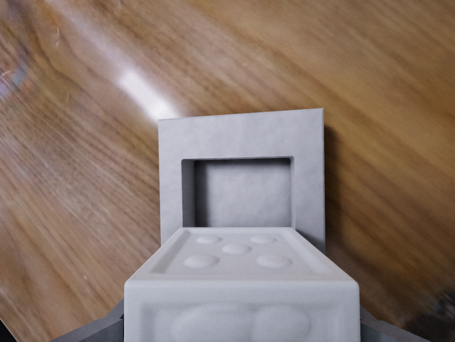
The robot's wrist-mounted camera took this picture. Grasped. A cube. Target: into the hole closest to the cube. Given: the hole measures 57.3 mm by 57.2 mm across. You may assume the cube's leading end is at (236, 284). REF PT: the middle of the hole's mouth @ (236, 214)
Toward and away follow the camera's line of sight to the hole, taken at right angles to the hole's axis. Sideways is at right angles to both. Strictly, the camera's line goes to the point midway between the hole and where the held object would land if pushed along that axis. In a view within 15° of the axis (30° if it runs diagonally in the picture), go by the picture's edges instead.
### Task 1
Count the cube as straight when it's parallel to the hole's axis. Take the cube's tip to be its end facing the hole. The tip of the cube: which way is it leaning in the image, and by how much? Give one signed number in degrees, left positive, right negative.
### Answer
8°
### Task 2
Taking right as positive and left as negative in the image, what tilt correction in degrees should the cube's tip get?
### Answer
8°
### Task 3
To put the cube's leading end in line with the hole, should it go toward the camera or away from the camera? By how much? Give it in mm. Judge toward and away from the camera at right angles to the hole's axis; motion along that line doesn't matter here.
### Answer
toward, 28.6 mm
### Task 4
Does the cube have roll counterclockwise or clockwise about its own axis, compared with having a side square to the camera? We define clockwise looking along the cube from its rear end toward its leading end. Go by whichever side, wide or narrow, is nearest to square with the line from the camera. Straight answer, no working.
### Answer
clockwise
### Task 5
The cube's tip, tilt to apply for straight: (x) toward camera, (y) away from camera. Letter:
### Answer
x
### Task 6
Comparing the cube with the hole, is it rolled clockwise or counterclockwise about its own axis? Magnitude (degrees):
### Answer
clockwise, 1°
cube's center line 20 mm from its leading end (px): (237, 311)
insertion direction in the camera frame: [0.19, -0.02, 0.98]
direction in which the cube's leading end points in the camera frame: [0.02, 0.03, 1.00]
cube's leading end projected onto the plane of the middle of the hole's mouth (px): (238, 276)
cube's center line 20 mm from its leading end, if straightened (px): (228, 312)
